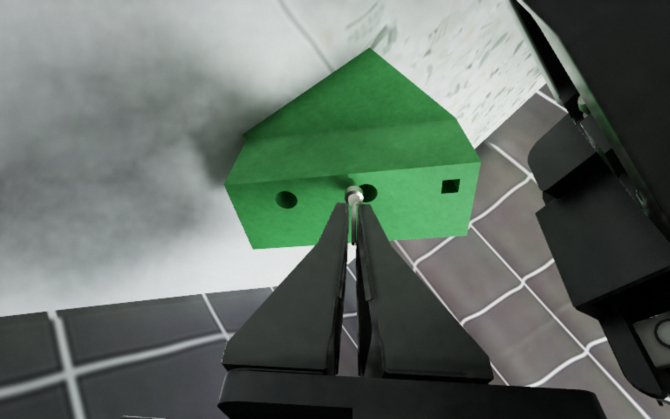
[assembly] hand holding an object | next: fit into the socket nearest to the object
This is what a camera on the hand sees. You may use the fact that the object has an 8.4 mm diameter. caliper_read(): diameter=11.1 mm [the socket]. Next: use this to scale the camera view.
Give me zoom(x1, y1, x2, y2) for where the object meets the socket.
zoom(290, 160, 400, 270)
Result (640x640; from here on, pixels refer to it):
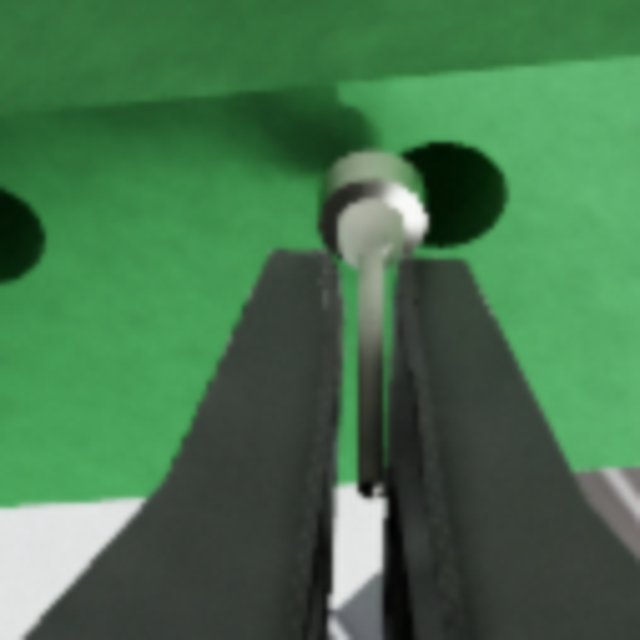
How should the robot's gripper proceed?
Swing the object's back end 2.9° farther from the camera, pivoting on its leading end. Move the object 5.6 mm right and 4.6 mm farther from the camera. Then push it straight in.
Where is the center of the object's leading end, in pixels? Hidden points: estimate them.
(371, 194)
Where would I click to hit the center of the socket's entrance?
(440, 196)
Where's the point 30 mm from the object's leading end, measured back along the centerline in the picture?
(371, 453)
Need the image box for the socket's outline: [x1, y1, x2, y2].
[374, 142, 507, 248]
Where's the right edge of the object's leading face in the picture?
(424, 192)
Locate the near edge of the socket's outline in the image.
(439, 141)
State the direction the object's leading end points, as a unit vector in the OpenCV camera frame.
[0.05, -0.61, 0.79]
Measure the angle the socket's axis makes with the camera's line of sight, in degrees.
37.7°
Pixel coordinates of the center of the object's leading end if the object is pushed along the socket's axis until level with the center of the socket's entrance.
(371, 154)
